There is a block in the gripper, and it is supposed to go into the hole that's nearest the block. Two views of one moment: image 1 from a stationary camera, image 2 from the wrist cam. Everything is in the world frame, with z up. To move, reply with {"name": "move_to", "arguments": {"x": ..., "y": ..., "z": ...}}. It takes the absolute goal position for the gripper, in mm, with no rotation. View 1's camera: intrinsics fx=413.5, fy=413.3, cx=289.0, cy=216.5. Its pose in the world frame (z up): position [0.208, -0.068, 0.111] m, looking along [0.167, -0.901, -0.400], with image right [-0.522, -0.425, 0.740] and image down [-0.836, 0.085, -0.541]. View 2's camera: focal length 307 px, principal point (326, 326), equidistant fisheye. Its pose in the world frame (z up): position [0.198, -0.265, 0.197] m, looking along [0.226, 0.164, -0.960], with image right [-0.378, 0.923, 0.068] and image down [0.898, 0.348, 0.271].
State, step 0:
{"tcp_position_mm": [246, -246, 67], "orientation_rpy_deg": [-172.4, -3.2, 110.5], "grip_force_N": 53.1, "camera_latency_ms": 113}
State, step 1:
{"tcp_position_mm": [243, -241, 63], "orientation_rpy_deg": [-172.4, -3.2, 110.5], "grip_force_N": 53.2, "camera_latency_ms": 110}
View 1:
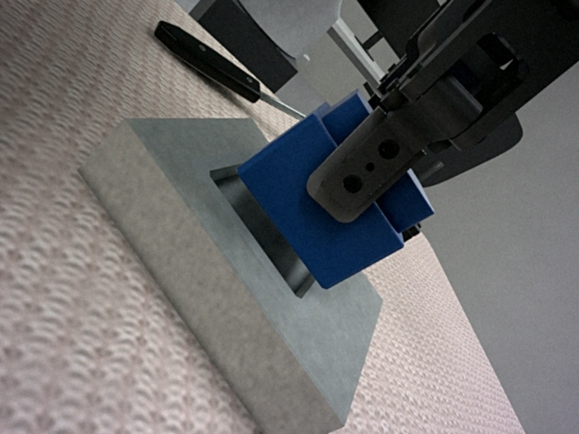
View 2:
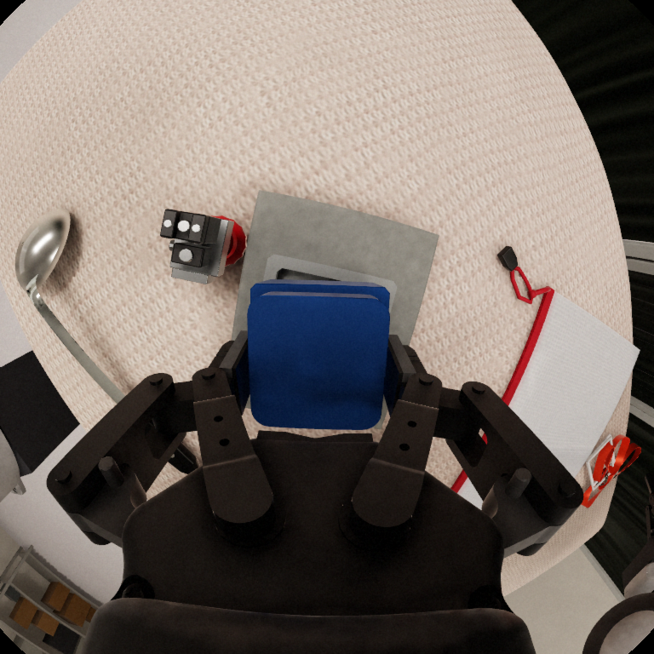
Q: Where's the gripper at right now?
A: [243, -241, 63]
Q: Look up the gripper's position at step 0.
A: [246, -246, 67]
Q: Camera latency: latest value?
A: 110 ms
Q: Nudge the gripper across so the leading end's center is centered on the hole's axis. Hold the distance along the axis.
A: {"name": "move_to", "arguments": {"x": 243, "y": -240, "z": 63}}
